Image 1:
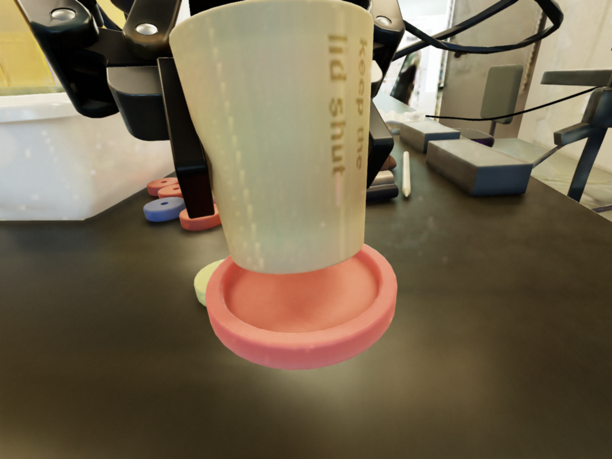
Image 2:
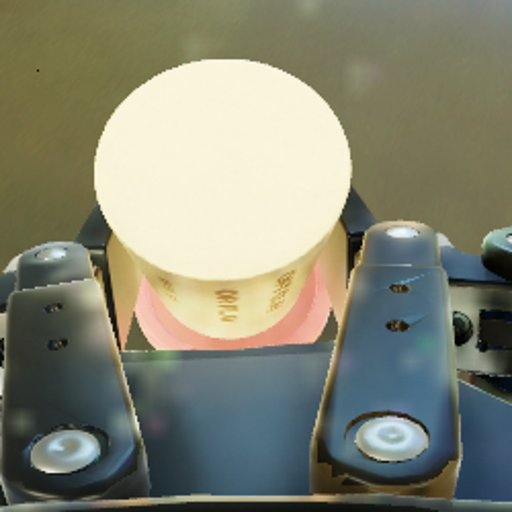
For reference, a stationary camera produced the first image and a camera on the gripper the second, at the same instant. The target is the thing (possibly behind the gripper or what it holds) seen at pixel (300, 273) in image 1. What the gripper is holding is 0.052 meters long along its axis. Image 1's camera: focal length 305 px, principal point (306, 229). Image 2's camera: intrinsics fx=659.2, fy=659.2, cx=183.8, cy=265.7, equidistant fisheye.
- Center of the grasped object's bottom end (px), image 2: (229, 266)
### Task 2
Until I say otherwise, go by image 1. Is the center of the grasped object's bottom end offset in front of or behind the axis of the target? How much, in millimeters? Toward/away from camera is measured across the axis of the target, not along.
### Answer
Behind, 2.5 mm
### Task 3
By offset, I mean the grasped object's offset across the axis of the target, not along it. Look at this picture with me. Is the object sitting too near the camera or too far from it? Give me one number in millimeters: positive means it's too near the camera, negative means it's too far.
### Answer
-2.5 mm
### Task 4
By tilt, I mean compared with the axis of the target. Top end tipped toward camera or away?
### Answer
away
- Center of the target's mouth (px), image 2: (231, 273)
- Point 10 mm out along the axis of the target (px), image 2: (230, 253)
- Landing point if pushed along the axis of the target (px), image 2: (230, 282)
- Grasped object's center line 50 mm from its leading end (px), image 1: (274, 48)
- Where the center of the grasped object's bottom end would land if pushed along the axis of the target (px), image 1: (299, 268)
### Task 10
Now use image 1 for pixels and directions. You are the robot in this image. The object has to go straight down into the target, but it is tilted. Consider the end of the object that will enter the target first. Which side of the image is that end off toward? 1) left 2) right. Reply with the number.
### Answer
2
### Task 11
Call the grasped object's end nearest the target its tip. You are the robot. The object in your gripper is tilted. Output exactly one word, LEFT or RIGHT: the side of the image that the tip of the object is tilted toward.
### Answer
RIGHT
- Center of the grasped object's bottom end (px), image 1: (297, 245)
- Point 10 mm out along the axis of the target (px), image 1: (298, 243)
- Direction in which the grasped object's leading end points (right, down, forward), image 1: [0.10, 0.95, 0.31]
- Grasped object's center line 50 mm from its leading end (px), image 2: (222, 164)
